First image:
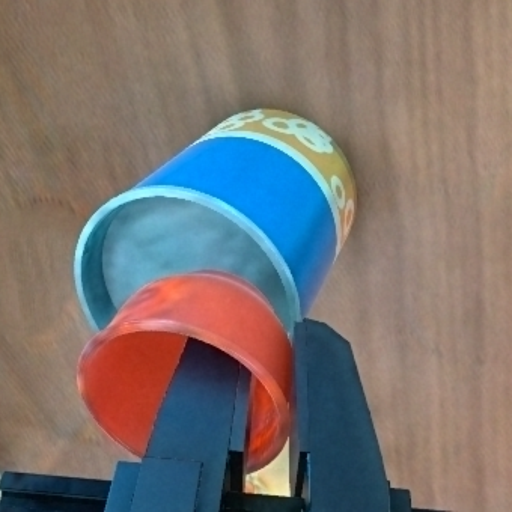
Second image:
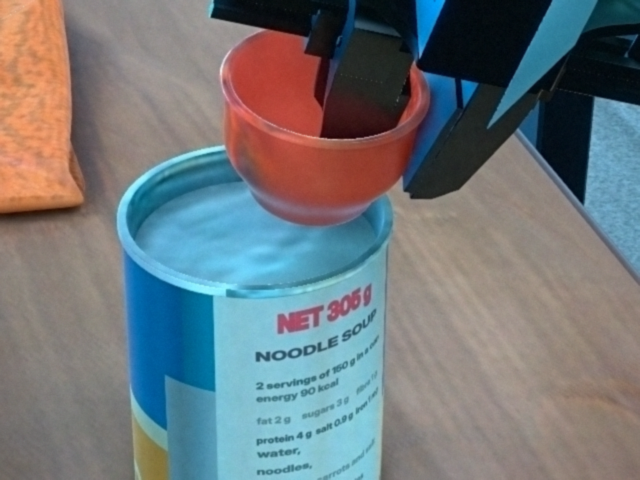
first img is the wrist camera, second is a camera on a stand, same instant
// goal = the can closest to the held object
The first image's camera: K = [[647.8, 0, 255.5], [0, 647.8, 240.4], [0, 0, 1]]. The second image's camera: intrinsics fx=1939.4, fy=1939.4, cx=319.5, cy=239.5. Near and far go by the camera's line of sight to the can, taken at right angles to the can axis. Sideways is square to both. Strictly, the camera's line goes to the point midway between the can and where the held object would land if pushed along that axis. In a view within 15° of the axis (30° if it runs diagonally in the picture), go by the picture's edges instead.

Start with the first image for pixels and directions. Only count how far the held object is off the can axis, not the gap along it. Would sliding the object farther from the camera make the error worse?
No
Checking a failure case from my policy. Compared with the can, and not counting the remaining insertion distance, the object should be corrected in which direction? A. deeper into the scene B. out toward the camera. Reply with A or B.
A
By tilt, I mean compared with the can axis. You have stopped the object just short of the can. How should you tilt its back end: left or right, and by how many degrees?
Left, 8.5°
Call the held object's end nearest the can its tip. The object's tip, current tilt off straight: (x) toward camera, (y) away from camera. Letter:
x
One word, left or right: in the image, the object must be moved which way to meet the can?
left
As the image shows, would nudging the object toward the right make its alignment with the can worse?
Yes
